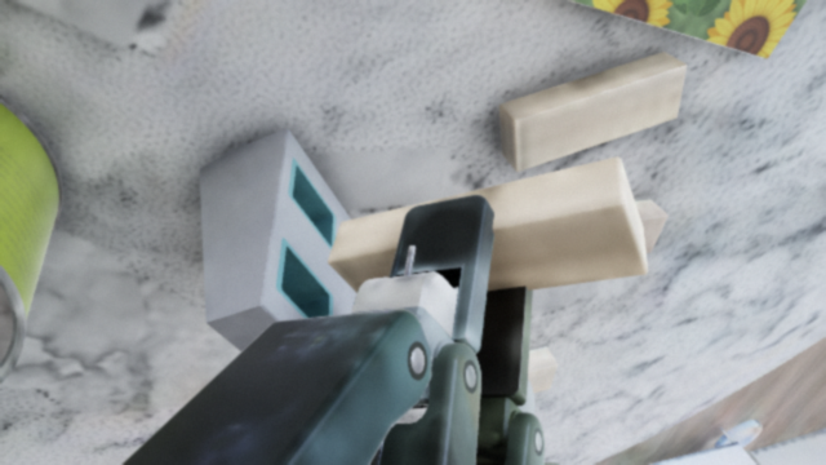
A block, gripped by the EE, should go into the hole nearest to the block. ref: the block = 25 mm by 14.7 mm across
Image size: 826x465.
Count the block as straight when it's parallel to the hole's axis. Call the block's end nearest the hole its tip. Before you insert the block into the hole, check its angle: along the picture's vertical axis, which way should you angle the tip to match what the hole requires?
Down

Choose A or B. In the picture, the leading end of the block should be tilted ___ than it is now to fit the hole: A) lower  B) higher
A

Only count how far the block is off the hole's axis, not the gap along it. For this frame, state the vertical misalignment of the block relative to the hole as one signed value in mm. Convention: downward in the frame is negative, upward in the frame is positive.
+2.4 mm

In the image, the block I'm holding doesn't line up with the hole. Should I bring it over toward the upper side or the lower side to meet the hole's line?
lower

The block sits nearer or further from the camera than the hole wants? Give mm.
Nearer, 3.2 mm.

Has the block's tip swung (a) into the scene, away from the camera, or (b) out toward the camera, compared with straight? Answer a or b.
a

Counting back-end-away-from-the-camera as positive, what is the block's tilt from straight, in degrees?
-15.1 degrees

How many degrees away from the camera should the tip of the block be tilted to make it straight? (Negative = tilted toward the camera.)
-15.1°
